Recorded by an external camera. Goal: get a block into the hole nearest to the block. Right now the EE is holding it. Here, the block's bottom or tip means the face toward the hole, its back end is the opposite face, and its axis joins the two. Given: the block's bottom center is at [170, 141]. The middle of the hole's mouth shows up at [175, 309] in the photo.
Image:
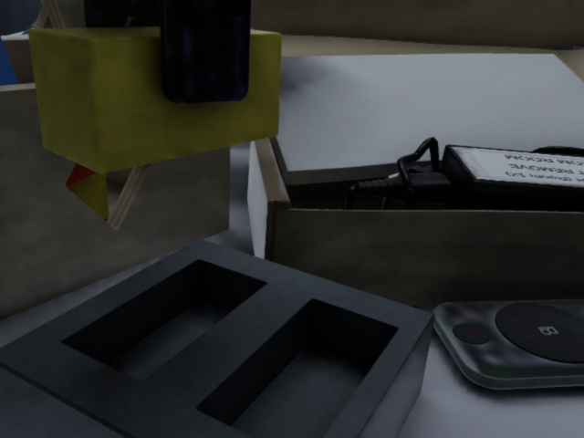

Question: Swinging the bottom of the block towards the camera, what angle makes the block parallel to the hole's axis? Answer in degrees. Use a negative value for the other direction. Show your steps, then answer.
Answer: Bottom at [170, 141]
10 mm back along its center line: [168, 105]
If it were straight, that would be at [168, 105]
The difference has a component of 0.1 px further from the camera
At about 0.8 px/mm, that's 0.1 / 0.8 = 0.1 mm
Its back end leans asin(0.1 / 10) = 1° that way, so its bottom points nearer to the camera
Answer: -1

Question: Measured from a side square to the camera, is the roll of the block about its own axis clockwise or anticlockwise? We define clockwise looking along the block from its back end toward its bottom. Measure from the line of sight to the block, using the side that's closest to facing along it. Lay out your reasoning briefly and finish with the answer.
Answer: Across its bottom, its midline runs from [69, 161] to [247, 127]
Square to the camera, that would run from [57, 143] to [273, 140]
So it's rolled about 35° anticlockwise
Answer: Anticlockwise

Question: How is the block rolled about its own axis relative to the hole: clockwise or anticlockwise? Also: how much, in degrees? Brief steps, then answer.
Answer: Across its bottom, its midline runs from [69, 161] to [247, 127]
Matched to the hole, that would run from [85, 166] to [231, 123]
So it's rolled about 13° clockwise
Answer: 13 deg clockwise

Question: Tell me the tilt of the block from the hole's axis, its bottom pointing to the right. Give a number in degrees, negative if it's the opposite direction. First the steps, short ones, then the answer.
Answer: Bottom at [170, 141]
10 mm back along its center line: [168, 105]
If it were straight, that would be at [168, 105]
The difference has a component of 0.3 px to the left
At about 3.82 px/mm, that's 0.3 / 3.82 = 0.1 mm
Its back end leans asin(0.1 / 10) = 1° that way, so its bottom points to the right
Answer: +1

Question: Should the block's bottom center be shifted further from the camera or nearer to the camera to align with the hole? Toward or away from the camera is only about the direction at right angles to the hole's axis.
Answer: Nearer

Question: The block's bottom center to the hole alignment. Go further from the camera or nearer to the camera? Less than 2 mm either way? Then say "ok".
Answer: Nearer
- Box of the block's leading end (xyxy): [42, 119, 279, 175]
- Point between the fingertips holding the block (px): [164, 93]
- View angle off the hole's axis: 57 deg
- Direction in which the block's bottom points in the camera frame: [-0.04, 0.92, 0.38]
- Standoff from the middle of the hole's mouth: 50.4 mm
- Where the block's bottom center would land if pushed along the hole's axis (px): [175, 299]
